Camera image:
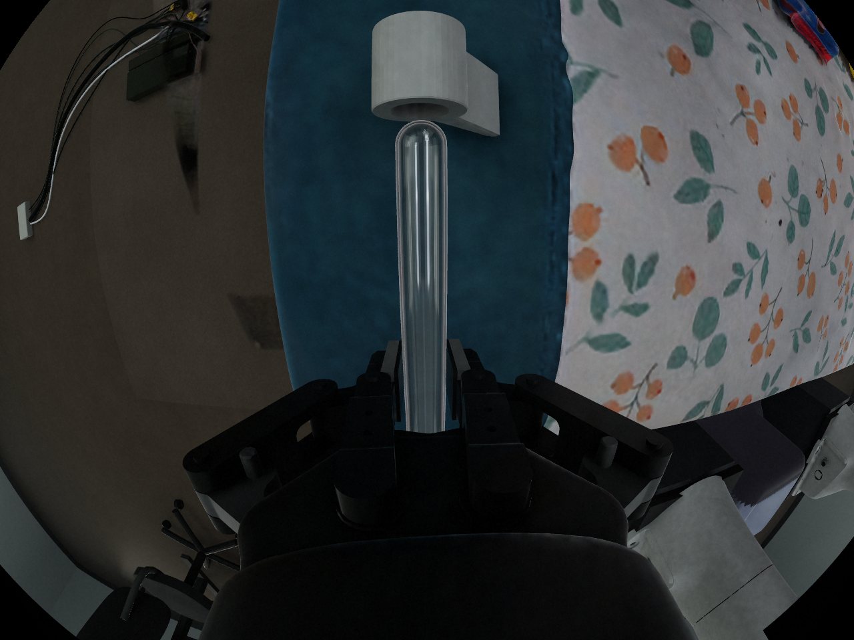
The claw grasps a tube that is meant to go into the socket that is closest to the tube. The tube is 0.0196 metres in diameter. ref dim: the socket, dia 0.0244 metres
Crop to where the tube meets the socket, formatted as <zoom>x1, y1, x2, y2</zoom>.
<zoom>310, 30, 570, 290</zoom>
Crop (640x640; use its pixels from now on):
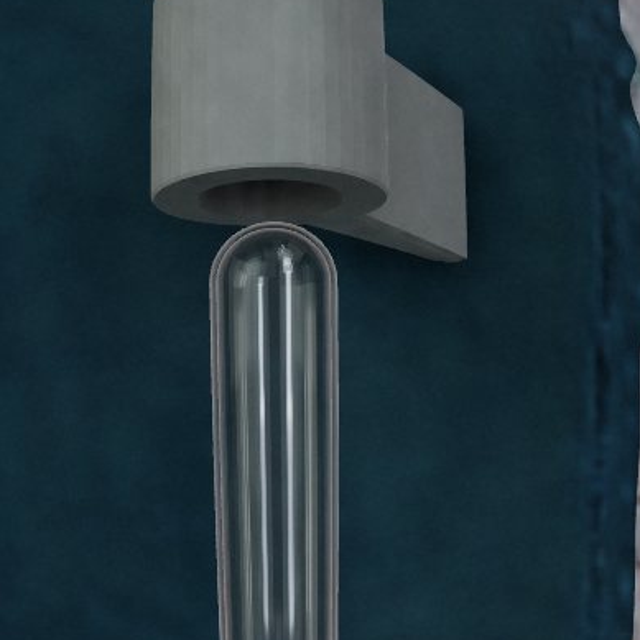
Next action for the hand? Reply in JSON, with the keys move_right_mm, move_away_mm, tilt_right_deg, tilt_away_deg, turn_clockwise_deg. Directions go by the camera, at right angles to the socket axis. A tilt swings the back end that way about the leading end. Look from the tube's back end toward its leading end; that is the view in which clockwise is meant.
{"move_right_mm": -0.4, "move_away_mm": 8.0, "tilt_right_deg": 0, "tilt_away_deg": -3, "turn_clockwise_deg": 0}
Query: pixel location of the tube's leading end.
(272, 222)
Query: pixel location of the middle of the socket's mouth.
(269, 199)
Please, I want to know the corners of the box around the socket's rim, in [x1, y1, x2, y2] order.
[195, 179, 344, 217]
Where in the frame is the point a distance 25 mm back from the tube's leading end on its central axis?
(274, 377)
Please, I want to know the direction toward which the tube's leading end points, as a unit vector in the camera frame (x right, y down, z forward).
[-0.01, -0.92, -0.38]
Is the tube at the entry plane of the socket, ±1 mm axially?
No
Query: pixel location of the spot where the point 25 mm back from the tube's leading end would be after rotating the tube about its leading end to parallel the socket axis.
(274, 376)
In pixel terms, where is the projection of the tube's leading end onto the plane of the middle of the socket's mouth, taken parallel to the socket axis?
(272, 186)
